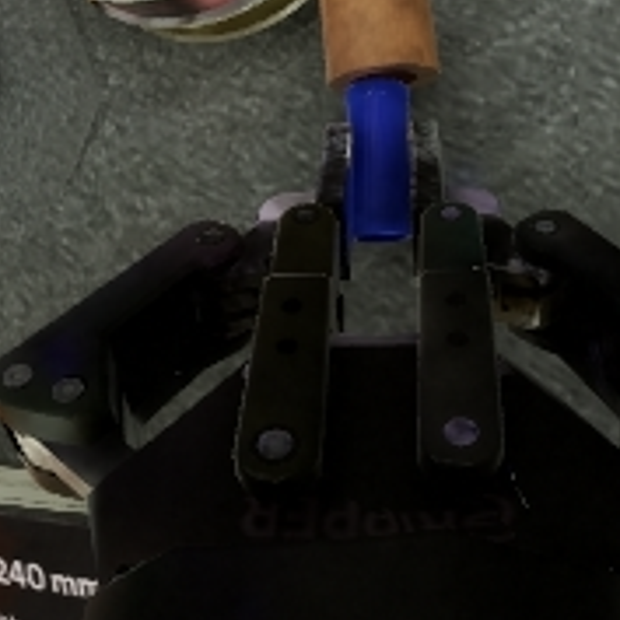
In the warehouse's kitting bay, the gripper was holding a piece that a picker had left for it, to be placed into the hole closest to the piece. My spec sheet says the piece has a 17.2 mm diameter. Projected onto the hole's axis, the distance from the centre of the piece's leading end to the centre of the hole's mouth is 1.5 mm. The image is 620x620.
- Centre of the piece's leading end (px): (377, 88)
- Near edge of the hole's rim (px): (383, 71)
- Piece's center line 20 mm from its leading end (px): (379, 161)
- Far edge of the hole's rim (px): (384, 89)
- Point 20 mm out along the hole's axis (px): (392, 154)
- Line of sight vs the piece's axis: 70.3°
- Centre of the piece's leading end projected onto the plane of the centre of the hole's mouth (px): (376, 83)
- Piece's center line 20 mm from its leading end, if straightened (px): (385, 162)

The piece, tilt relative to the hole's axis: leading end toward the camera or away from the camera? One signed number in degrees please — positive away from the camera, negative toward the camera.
5.3

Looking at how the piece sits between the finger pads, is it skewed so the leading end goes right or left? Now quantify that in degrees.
0.9° left

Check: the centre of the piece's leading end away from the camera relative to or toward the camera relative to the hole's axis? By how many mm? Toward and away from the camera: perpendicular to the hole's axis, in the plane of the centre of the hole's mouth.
Can't tell exactly from this view: somewhere between 10 mm toward and 6 mm away. A closer look or another angle would help.

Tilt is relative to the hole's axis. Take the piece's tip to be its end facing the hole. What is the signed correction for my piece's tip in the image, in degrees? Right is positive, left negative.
-3.9°
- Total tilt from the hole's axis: 6.6°
